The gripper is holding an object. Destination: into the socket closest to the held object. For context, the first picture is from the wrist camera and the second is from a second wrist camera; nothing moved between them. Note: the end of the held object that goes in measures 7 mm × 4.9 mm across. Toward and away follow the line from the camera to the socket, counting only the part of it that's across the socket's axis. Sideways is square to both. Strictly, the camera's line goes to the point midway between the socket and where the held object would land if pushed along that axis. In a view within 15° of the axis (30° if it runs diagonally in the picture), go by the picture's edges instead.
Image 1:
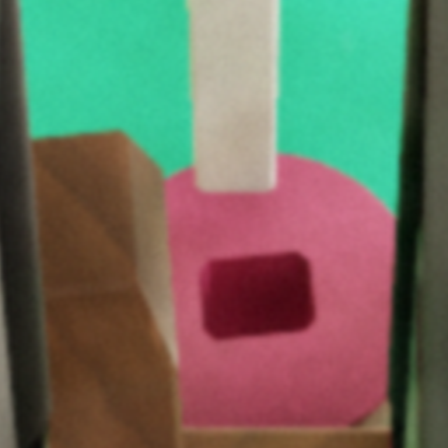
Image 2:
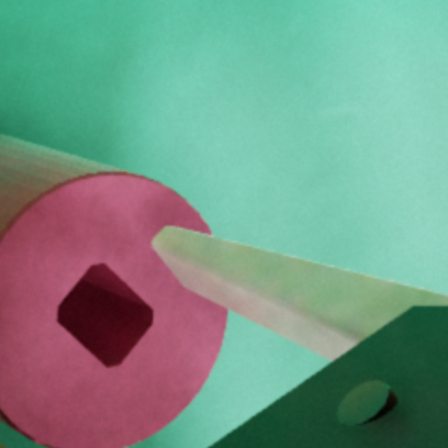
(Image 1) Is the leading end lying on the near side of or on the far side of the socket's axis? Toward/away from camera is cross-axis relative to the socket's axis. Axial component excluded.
Far side

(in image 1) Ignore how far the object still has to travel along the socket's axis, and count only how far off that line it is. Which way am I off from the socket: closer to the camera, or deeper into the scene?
Deeper into the scene.

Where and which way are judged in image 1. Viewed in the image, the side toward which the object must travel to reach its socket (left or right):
Right

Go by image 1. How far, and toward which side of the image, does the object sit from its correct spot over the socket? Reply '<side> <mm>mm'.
left 1.9mm

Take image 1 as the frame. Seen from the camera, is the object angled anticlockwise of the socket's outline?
No

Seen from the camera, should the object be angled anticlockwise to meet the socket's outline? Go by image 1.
Yes

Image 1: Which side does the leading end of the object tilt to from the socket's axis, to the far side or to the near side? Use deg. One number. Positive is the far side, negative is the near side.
0

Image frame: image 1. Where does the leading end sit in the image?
[235, 180]

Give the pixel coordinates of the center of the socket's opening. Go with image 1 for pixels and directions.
[257, 295]

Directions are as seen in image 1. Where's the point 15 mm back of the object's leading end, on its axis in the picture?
[234, 88]

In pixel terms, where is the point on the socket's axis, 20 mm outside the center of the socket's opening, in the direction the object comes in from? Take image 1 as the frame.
[257, 178]

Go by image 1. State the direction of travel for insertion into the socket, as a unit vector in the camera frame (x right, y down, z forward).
[-0.08, 0.66, 0.75]

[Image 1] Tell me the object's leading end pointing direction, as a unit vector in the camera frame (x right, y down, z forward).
[-0.08, 0.66, 0.75]

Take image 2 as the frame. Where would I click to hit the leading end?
[175, 255]

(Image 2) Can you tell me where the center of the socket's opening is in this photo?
[105, 315]

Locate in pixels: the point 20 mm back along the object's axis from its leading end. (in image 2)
[281, 294]

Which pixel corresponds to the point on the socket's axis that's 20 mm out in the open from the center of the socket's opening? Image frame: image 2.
[202, 359]

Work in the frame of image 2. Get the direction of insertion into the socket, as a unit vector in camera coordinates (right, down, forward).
[-0.43, -0.16, 0.89]

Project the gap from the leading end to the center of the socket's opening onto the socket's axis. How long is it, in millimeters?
5.7 mm

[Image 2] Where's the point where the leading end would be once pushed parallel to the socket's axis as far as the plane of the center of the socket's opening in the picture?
[148, 245]

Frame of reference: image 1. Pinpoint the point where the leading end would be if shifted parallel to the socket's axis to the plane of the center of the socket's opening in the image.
[235, 212]
